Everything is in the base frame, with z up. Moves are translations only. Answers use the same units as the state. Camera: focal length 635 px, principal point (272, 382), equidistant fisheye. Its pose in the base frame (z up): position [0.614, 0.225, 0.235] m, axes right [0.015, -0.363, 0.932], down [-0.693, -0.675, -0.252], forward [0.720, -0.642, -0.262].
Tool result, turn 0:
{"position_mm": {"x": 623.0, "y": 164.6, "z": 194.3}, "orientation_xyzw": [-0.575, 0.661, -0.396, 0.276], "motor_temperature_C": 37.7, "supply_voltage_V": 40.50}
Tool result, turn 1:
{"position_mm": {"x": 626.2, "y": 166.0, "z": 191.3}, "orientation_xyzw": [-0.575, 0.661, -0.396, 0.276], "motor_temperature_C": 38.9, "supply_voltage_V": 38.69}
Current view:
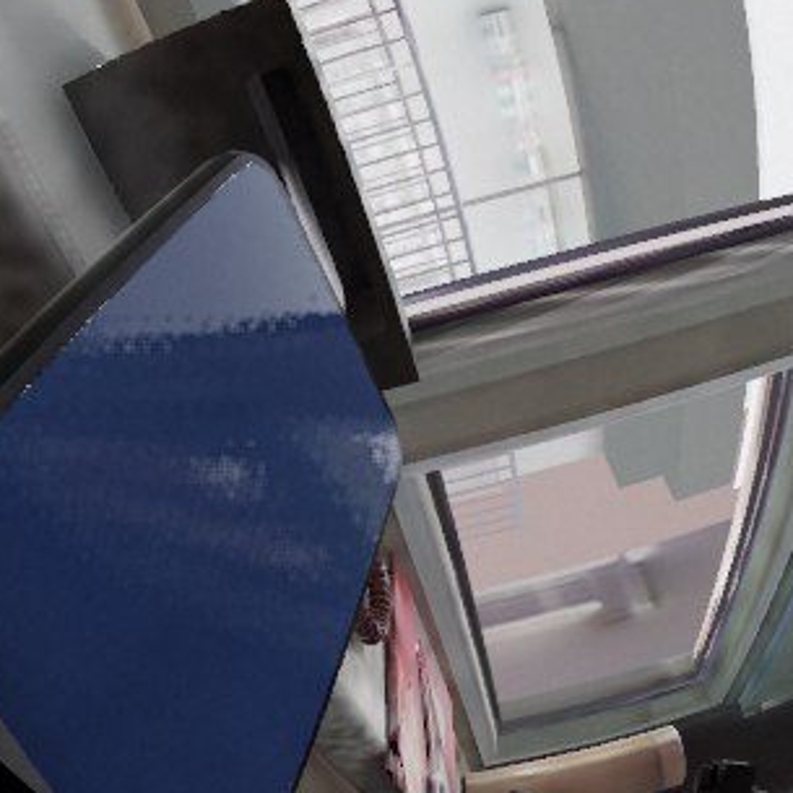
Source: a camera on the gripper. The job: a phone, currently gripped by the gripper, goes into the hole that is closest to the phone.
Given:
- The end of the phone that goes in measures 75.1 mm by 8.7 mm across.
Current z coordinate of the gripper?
191.3
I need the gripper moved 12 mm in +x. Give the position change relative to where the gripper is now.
{"x": 12.0, "y": 0.0, "z": 0.0}
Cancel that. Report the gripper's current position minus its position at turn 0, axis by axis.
{"x": 3.2, "y": 1.4, "z": -3.0}
